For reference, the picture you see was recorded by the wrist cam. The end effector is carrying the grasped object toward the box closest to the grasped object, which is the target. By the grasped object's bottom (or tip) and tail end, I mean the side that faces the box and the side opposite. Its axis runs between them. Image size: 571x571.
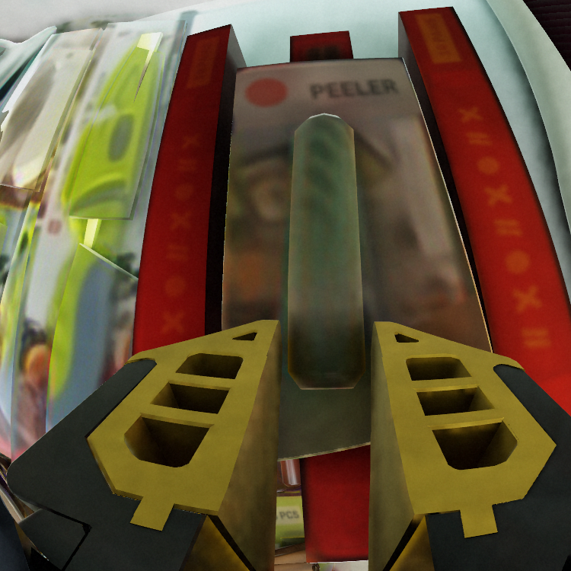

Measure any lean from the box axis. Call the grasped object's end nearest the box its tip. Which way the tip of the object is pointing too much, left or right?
It points too much to the left.

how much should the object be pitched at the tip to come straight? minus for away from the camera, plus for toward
+2°

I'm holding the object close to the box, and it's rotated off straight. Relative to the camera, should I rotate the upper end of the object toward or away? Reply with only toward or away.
away

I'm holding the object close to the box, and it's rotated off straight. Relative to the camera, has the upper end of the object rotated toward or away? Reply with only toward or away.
toward
